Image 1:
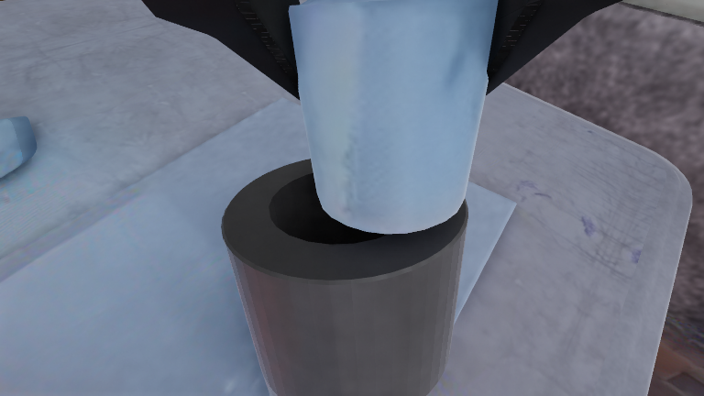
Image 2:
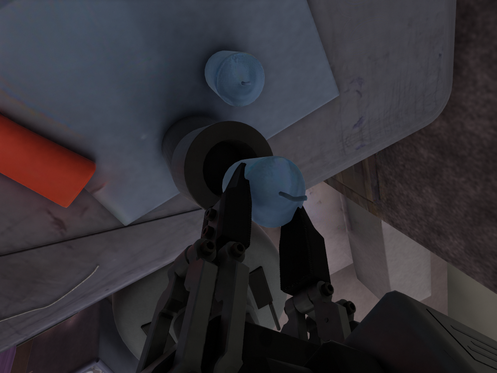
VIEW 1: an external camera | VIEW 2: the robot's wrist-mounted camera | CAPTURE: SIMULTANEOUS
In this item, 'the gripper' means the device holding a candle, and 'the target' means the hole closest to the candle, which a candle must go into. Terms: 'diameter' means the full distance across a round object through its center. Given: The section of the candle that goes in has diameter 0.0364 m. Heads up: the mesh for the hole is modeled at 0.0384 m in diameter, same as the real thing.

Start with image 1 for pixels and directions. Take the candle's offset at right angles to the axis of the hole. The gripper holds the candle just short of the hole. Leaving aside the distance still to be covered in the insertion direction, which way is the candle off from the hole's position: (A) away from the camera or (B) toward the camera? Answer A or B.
B

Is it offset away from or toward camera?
Toward

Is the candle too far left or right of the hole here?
right
